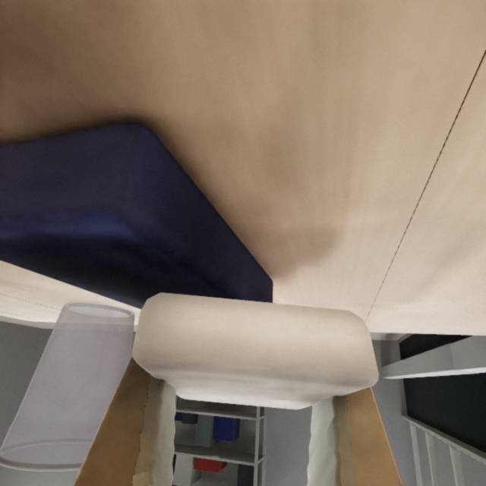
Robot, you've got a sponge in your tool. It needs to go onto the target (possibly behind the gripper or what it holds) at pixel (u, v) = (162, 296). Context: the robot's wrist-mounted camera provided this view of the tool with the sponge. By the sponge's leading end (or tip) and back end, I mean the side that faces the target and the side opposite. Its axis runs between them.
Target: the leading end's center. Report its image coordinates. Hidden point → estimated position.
(247, 338)
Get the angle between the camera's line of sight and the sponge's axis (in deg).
76 deg
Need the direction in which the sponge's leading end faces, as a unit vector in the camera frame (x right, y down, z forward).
[0.08, -0.85, 0.52]
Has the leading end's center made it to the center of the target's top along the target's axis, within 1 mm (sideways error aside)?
No
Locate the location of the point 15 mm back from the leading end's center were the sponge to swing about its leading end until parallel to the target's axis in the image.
(244, 379)
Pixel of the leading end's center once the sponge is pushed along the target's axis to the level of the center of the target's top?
(248, 305)
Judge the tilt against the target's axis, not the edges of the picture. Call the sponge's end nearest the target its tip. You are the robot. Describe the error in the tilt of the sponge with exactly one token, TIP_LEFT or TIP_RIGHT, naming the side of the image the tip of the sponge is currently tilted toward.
TIP_RIGHT
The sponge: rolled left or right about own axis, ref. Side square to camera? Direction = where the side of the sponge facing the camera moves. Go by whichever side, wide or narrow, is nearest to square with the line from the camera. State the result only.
Right
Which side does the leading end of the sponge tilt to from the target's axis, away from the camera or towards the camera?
Away
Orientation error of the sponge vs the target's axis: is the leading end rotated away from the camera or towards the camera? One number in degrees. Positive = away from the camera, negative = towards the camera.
8
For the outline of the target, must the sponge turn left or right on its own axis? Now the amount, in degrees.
Left, 20 deg
